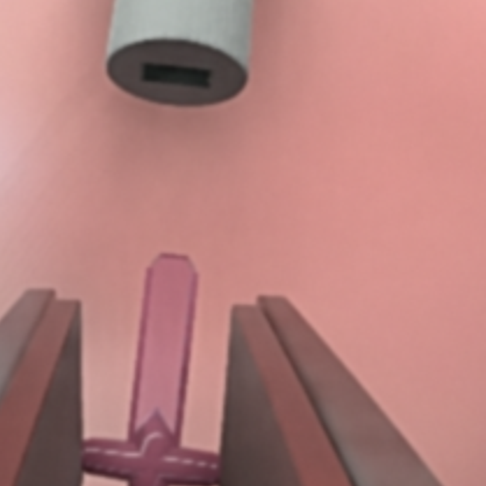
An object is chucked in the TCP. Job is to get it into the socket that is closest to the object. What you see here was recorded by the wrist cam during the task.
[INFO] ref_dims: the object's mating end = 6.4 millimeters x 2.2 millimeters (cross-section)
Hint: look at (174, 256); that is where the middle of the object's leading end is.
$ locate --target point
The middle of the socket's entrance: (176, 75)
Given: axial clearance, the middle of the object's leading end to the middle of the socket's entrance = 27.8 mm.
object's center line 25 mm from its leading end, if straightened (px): (152, 459)
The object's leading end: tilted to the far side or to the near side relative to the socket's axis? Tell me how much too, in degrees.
near side, 0.5°
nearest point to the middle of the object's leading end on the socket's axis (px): (155, 262)
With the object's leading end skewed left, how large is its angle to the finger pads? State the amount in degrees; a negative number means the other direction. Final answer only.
-4.8
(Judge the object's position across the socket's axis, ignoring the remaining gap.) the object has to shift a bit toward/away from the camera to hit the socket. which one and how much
away, 4.4 mm
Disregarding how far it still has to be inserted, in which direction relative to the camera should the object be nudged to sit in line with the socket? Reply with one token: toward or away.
away
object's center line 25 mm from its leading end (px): (151, 459)
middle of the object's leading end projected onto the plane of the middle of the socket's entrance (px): (193, 61)
